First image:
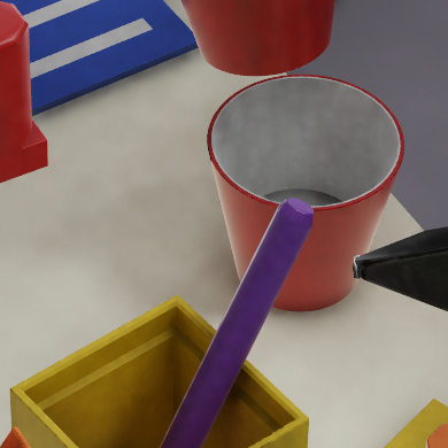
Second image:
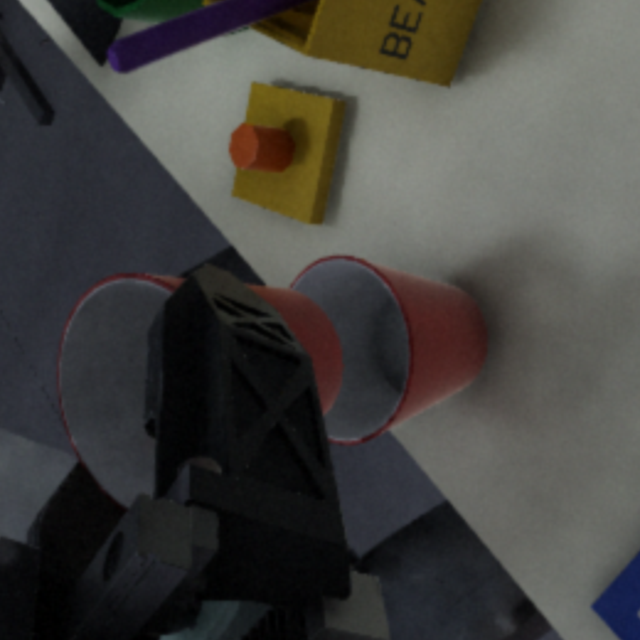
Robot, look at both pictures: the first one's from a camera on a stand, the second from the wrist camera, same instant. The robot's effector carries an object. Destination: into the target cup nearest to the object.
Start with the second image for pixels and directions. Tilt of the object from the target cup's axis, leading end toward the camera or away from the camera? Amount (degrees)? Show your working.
Leading end at [283, 358]
50 mm back along its center line: [140, 403]
If it were straight, that would be at [111, 374]
The difference has a component of 21.5 px toward the camera
At about 2.58 px/mm, that's 21.5 / 2.58 = 8.3 mm
Its rear end leans asin(8.3 / 50) = 10° that way, so its leading end points away from the camera
Answer: away, 10 deg
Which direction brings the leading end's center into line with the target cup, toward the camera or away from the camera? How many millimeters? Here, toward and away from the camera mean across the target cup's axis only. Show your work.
The second image: leading end at [283, 358], target cup at [338, 350]
The first image: leading end at [265, 40], target cup at [305, 140]
Let g be the gap along the axis, d the offset away from the second image's camera, and s the offset downward in the second image
s ≈ 0.4 mm
In the second image it looks 13.6 mm out along the axis: 0.69 g + 0.73 d = 13.6
In the first image it looks -12.3 mm across the axis (right is positive): 0.98 d + 0.18 s = -12.3
Solving: g = 33.1 mm, d = -12.6 mm
Answer: away, 12.6 mm
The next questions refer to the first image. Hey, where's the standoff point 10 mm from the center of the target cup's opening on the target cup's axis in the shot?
[307, 113]
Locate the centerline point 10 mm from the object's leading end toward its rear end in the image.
[261, 8]
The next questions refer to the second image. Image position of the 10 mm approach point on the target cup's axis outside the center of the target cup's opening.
[313, 353]
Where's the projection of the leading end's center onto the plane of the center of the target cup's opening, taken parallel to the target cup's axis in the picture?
[372, 348]
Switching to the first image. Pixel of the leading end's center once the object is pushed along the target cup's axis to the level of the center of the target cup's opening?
[261, 131]
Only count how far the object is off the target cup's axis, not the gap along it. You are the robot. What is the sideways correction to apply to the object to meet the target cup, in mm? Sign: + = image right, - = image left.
+12.3 mm
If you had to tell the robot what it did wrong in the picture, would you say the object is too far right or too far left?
I'd say it's too far left.
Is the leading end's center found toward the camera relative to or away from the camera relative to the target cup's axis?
away
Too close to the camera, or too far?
Too far.
